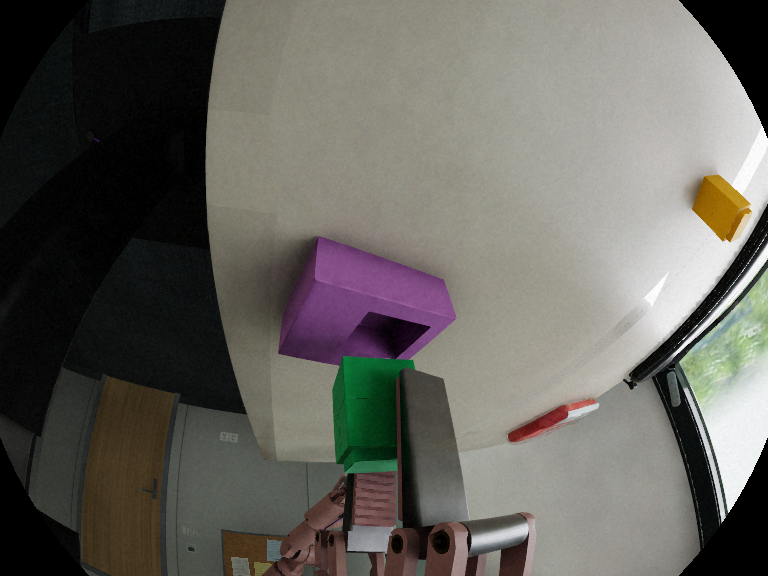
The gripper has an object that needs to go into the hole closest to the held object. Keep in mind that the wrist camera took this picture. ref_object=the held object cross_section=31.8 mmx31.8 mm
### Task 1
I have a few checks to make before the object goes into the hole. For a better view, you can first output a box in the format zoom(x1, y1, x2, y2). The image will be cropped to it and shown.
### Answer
zoom(260, 290, 490, 520)
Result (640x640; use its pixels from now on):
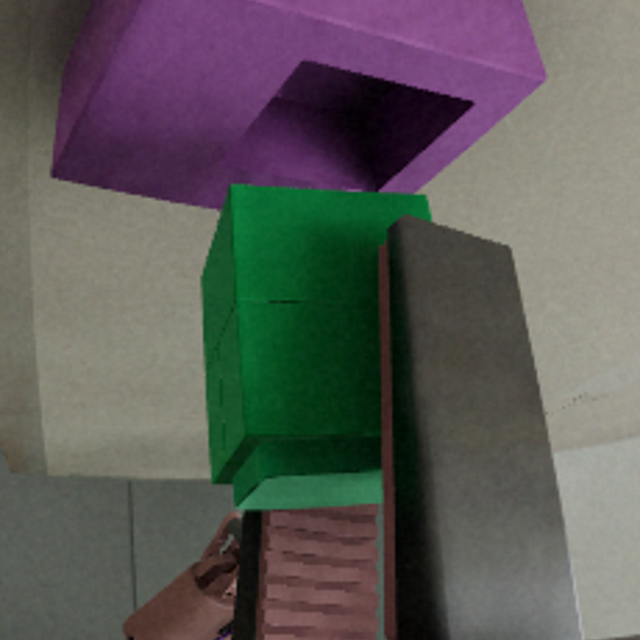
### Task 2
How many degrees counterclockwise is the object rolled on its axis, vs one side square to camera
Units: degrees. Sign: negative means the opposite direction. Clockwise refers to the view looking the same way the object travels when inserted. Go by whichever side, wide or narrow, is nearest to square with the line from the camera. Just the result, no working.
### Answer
-17
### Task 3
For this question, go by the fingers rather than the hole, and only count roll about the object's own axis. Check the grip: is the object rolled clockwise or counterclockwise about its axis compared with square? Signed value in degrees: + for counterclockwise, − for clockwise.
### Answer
14
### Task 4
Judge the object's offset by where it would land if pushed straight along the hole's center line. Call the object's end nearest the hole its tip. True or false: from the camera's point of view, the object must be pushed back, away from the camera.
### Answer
False
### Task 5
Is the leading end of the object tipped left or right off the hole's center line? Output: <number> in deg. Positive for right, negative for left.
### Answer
-1
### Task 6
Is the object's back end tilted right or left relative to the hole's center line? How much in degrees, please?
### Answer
1 degree right
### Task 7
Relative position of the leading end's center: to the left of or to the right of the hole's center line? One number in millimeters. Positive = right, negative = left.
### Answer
-8.4
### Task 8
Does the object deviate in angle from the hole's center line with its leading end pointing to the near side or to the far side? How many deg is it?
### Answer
4 degrees to the far side
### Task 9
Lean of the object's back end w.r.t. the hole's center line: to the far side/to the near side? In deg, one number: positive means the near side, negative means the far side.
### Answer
4
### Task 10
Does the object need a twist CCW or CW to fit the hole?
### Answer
It needs a 13° twist CW.
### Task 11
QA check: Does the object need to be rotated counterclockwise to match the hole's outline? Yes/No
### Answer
No
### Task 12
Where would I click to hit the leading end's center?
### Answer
(307,239)
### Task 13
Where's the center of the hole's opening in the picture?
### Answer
(344,135)
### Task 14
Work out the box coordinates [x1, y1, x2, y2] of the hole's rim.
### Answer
[218, 59, 477, 192]
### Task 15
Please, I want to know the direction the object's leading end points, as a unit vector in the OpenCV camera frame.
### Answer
[-0.13, -0.68, 0.72]
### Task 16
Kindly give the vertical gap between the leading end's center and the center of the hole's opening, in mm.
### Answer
16.8
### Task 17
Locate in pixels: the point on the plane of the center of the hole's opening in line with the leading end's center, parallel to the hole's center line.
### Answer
(299,155)
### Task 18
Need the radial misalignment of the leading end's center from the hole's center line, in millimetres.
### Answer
9.8
